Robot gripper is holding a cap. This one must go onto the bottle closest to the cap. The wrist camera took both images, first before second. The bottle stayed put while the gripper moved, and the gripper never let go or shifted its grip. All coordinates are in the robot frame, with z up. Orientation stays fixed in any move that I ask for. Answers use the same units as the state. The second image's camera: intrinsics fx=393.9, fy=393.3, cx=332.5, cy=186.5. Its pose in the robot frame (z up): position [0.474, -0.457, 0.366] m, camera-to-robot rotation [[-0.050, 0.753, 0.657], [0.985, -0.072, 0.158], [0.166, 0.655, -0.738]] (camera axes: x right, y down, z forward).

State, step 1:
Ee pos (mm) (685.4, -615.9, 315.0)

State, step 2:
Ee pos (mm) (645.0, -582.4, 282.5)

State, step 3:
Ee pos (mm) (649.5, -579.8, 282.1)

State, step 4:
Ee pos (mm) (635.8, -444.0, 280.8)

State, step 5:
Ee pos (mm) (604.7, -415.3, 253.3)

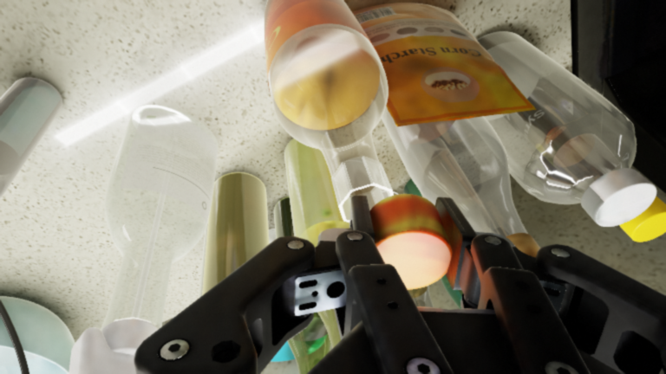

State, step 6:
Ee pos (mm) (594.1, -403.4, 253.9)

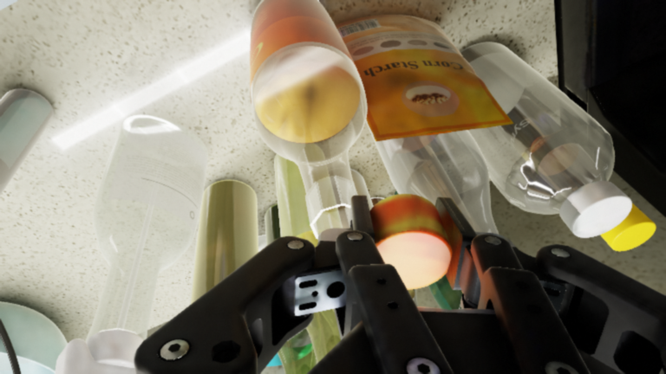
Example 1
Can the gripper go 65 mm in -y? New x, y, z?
(594.1, -468.4, 253.9)
